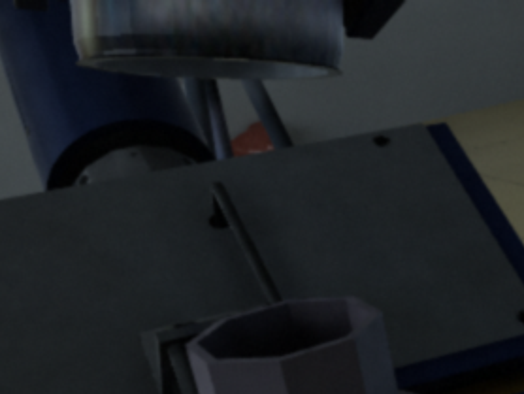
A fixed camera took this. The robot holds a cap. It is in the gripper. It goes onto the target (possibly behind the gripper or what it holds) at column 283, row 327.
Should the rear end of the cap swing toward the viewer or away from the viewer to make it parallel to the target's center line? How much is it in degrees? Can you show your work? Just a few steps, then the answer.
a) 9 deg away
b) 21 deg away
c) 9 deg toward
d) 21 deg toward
If it were straight, the cap would be seen about 85° from end-on
It's seen about 94° from end-on
Its rear end leans 94 - 85 = 9° away from the viewer, so its lower end points toward the viewer
=> c
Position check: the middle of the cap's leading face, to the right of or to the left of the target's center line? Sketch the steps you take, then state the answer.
Lower end at (213, 69), target at (283, 327)
Gap along the axis ≈ 33.8 mm
Pushed straight on, it lands at (273, 324)
Its miss has a component of 9.8 px to the left
Scale that way ≈ 7.47 px/mm
Offset = 9.8 / 7.47 = 1.3 mm
=> Left
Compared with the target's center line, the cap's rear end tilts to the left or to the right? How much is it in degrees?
Right, 10 deg
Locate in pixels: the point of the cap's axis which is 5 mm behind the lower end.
(211, 27)
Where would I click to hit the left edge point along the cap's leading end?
(76, 64)
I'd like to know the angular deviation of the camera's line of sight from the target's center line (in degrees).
73 deg
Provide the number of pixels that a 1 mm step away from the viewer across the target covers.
2.2
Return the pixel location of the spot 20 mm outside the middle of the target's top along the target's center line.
(250, 180)
